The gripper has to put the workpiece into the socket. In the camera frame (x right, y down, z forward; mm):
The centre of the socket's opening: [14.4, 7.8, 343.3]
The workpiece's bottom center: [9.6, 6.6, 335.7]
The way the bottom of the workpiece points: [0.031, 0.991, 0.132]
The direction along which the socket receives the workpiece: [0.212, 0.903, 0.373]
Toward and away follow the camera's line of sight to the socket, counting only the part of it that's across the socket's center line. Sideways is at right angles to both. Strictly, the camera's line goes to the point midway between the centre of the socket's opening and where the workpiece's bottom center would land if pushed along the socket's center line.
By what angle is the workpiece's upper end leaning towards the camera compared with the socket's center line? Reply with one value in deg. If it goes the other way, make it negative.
-15
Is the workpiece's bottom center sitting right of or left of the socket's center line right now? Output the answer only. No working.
left
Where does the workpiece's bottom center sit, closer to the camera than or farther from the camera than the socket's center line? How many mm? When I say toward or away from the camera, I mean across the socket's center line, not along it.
6.4 mm closer
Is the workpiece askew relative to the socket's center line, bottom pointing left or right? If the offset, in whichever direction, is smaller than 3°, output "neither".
left
